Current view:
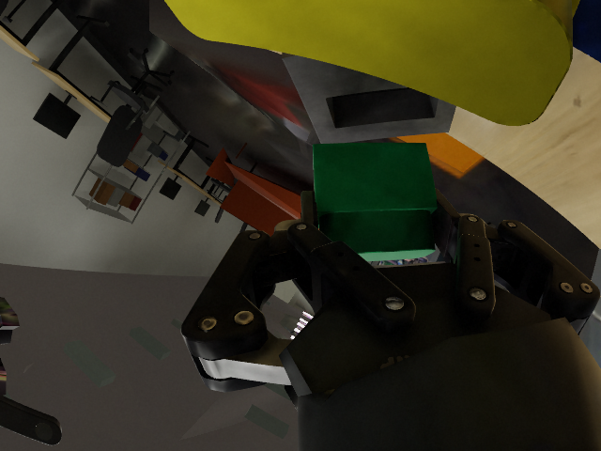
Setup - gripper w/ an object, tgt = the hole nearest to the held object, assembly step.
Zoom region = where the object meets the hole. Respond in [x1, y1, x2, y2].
[290, 10, 580, 300]
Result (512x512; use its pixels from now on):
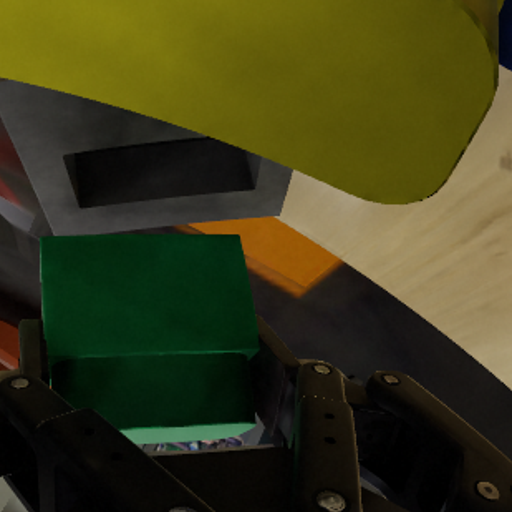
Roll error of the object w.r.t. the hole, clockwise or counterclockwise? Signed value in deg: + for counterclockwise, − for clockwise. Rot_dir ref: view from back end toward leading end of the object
-13
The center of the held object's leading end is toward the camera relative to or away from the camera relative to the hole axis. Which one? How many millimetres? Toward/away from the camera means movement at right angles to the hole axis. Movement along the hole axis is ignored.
Away, 7.7 mm
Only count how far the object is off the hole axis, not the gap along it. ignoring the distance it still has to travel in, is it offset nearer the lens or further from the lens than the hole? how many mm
further from the lens, 7.7 mm
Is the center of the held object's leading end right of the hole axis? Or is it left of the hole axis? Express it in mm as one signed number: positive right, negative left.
-14.4
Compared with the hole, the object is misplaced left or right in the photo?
Left
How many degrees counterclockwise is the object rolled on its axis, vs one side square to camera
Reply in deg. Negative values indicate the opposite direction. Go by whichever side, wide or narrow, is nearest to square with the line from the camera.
-12
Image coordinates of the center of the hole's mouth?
[166, 171]
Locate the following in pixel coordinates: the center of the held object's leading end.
[136, 257]
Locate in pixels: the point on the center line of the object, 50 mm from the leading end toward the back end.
[152, 408]
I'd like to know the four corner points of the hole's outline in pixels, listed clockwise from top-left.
[61, 155], [265, 132], [255, 190], [79, 209]
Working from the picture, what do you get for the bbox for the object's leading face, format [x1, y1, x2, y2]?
[39, 234, 240, 281]
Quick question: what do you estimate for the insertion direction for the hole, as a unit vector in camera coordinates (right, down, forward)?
[-0.02, -0.97, 0.26]
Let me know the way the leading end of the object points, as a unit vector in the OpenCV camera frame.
[-0.03, -0.96, 0.27]
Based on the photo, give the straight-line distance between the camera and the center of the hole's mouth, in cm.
18.8 cm
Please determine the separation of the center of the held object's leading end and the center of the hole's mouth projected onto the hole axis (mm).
27.0 mm
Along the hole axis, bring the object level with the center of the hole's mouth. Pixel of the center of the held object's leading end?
[127, 189]
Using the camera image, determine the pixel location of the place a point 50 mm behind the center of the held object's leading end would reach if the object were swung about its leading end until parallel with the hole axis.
[151, 409]
